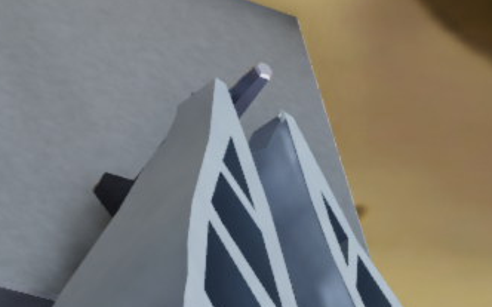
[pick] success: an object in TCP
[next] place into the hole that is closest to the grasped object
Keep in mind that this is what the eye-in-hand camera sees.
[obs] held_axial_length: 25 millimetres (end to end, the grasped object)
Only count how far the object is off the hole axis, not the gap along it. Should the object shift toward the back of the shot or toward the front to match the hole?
Toward the back
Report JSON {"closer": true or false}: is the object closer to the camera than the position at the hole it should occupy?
{"closer": true}
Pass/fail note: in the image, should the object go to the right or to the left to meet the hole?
To the left
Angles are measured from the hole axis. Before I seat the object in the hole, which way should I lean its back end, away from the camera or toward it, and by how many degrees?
Away from the camera, by 9 degrees.
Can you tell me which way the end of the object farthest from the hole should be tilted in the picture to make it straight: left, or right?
Left
